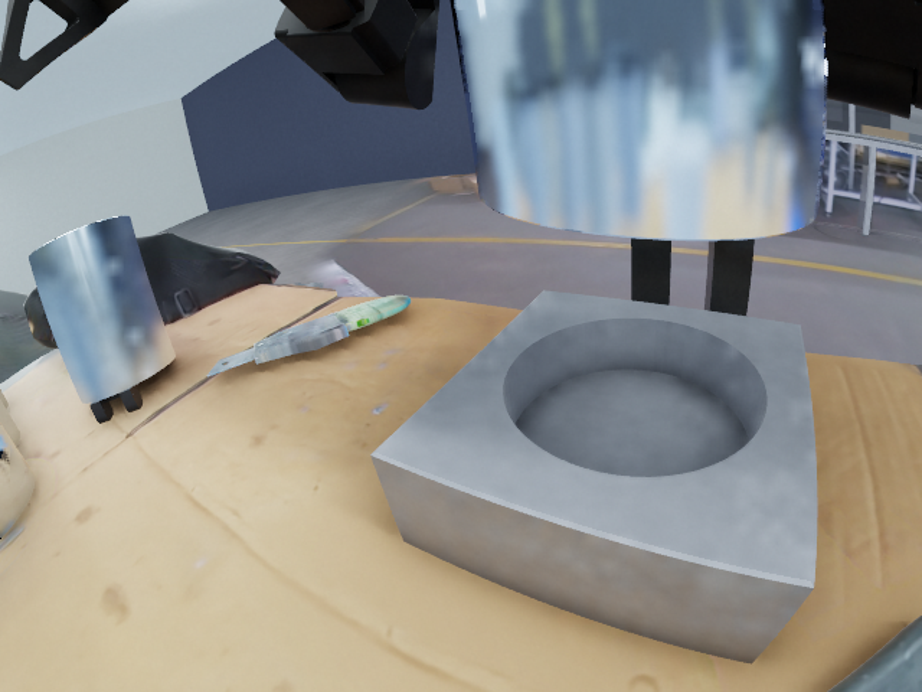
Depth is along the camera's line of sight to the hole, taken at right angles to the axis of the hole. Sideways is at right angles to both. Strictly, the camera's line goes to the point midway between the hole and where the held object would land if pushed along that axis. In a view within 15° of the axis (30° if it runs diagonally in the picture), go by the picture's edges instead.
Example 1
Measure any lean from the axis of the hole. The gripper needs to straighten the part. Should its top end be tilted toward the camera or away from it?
away

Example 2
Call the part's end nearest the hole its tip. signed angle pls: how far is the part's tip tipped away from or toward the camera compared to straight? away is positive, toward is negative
+3.4°

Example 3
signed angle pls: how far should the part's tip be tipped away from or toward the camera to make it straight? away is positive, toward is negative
-3.4°

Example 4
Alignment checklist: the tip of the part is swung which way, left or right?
left

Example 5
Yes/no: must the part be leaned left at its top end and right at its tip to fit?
yes

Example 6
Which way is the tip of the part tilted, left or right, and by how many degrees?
Left, 2.0 degrees

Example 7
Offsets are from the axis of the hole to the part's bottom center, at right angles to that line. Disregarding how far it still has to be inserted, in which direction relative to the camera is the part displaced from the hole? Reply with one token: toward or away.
toward

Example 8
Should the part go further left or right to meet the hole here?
left

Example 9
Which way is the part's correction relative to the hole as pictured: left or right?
Left
